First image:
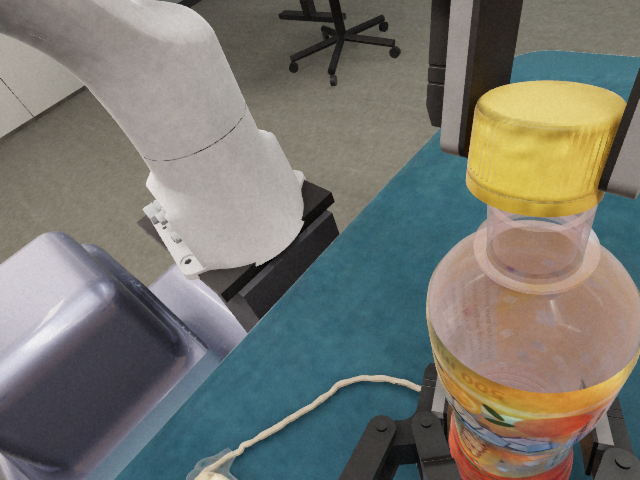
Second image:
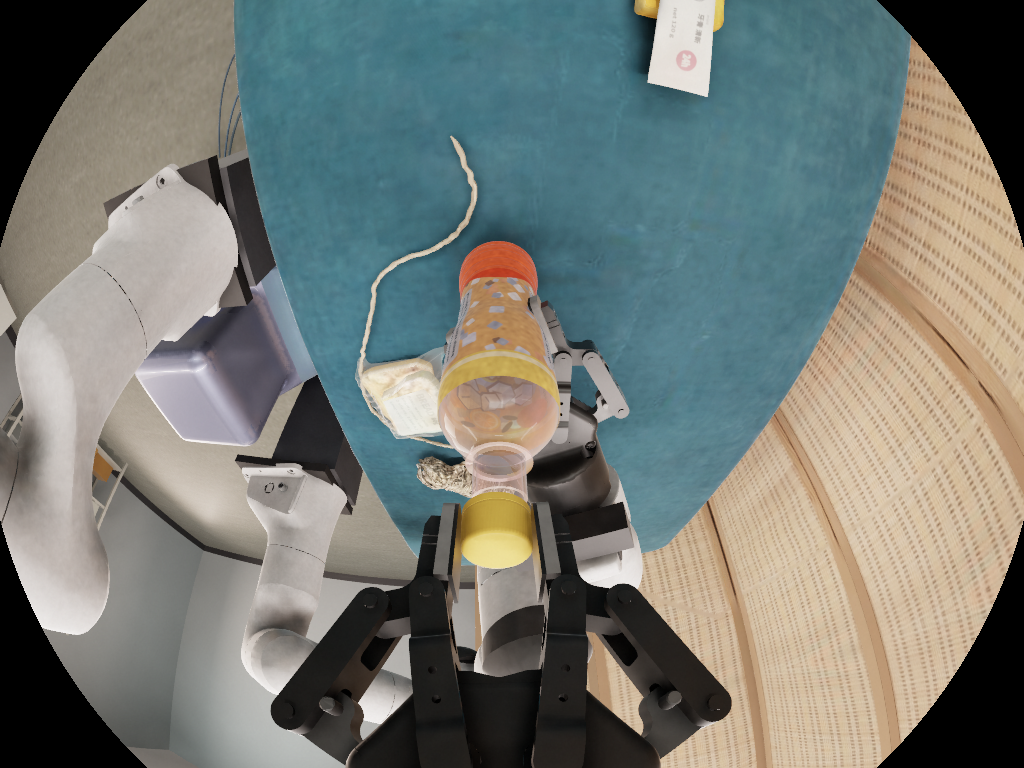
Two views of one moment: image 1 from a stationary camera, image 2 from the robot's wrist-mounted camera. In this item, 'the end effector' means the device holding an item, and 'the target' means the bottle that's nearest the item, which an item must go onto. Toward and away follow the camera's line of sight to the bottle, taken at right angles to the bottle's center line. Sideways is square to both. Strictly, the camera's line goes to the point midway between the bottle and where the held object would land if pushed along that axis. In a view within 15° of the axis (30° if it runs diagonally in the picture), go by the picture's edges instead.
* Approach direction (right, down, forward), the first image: [0.26, 0.65, 0.71]
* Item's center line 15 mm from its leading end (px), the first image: (544,123)
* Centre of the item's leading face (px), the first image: (531,182)
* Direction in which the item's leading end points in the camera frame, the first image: [0.11, 0.80, 0.59]
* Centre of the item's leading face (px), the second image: (496,514)
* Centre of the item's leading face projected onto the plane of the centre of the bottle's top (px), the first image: (529,199)
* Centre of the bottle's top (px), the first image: (540,195)
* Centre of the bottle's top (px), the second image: (499,500)
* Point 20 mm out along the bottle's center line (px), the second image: (500,541)
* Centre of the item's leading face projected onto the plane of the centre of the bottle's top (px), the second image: (496,502)
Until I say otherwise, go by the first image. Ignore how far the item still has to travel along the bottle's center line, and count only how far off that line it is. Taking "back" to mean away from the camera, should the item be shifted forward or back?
back
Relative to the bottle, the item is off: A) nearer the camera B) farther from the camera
A
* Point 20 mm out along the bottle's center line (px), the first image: (550,129)
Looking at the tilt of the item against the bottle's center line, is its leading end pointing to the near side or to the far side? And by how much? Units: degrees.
Near side, 13°
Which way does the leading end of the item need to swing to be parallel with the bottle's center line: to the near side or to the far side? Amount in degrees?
Far side, 13°
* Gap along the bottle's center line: 6.0 mm
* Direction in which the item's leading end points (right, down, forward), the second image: [-0.03, -0.50, 0.86]
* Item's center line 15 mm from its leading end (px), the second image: (496,541)
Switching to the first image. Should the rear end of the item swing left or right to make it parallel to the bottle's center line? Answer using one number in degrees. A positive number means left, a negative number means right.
4
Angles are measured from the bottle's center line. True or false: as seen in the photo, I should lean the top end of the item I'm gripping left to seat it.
True
